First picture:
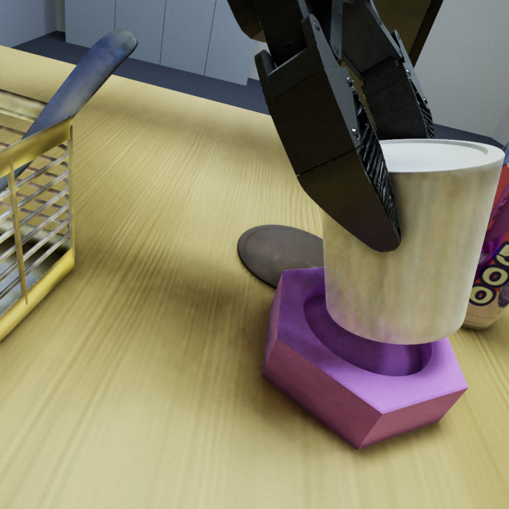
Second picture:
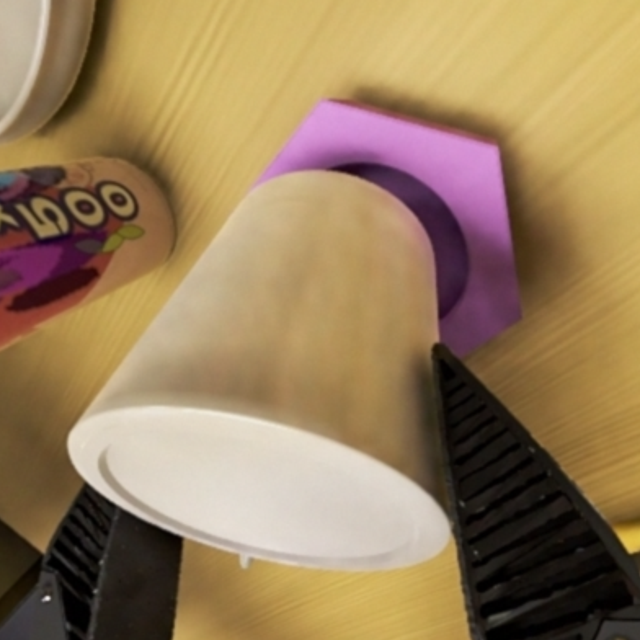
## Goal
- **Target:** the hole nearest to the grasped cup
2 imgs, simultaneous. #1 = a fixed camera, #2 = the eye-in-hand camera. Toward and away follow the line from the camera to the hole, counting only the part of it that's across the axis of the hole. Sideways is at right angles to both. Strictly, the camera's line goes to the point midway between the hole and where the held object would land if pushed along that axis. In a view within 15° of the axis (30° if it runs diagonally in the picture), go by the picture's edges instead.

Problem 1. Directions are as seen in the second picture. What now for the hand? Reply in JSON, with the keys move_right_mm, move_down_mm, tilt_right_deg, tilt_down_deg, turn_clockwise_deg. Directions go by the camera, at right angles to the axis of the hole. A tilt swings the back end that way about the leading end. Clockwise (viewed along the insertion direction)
{"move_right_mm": 10.5, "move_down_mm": 4.7, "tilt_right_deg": -8, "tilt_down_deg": -20, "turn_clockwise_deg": 0}
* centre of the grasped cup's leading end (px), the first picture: (392, 307)
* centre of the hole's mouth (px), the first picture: (366, 322)
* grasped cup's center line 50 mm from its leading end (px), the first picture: (397, 229)
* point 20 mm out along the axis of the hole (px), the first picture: (380, 298)
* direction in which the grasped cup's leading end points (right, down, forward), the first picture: [0.08, 0.91, 0.40]
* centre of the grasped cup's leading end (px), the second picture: (330, 262)
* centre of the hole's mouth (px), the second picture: (365, 266)
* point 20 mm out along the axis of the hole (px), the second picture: (351, 284)
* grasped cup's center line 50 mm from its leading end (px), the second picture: (302, 369)
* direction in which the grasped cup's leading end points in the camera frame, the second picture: [0.16, -0.71, 0.69]
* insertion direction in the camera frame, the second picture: [0.31, -0.42, 0.85]
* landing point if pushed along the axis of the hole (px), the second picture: (340, 252)
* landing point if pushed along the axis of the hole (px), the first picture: (382, 322)
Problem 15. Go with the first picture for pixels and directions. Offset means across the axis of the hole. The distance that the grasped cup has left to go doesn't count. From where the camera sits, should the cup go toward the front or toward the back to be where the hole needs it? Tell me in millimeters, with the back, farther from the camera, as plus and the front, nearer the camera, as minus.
-8.2 mm
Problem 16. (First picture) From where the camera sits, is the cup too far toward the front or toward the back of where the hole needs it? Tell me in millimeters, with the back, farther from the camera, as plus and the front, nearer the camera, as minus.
+8.2 mm
